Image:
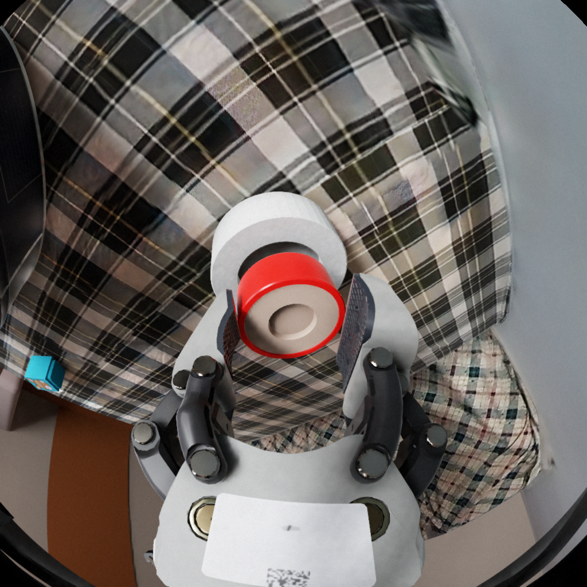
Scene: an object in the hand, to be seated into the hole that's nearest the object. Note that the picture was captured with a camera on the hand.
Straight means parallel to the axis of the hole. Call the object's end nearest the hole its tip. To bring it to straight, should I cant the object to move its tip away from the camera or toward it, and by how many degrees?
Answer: Tip toward the camera, 7°
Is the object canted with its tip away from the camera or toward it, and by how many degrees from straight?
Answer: Tip away from the camera, 7°
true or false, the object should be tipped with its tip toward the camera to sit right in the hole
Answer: true
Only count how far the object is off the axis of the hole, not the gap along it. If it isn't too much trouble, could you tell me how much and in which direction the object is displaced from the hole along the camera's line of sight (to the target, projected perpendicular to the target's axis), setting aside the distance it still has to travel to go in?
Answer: 5.9 mm toward the camera
